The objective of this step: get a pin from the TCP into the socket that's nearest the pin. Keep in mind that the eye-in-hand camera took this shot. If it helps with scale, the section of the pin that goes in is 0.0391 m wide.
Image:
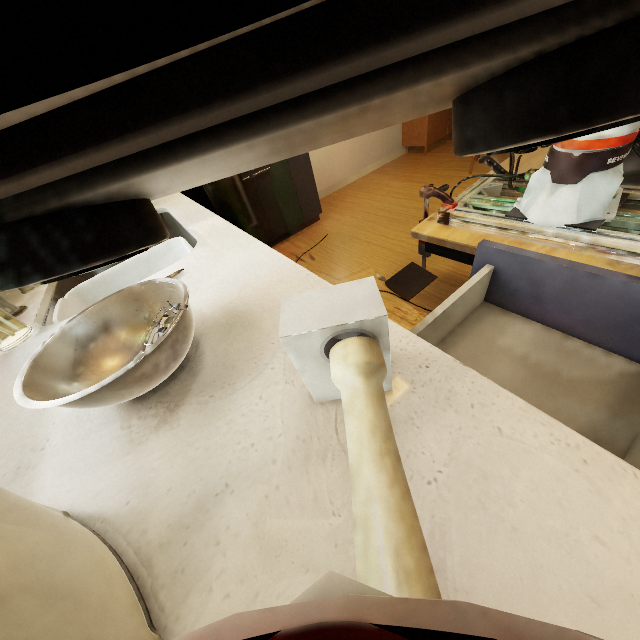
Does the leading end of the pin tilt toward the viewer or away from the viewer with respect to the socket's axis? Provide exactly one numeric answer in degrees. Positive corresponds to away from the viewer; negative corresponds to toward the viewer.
-4
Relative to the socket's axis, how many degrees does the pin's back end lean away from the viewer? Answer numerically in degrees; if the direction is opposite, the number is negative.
+4
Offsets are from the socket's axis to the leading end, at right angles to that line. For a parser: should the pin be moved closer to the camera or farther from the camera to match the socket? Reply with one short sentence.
It should be moved farther from the camera.
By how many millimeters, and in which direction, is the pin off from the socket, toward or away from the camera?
2.1 mm toward the camera
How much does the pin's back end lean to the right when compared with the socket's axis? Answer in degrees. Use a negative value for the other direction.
-1
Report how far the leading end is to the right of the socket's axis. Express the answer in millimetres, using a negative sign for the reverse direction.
+3.8
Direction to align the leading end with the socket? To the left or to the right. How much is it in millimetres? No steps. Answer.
left, 3.8 mm
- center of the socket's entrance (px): [349, 348]
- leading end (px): [354, 350]
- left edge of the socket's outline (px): [324, 353]
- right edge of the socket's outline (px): [375, 344]
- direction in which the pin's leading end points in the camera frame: [-0.06, -0.76, 0.65]
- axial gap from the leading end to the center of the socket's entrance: 3.7 mm
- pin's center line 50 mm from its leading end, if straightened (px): [367, 415]
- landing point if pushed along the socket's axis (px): [354, 346]
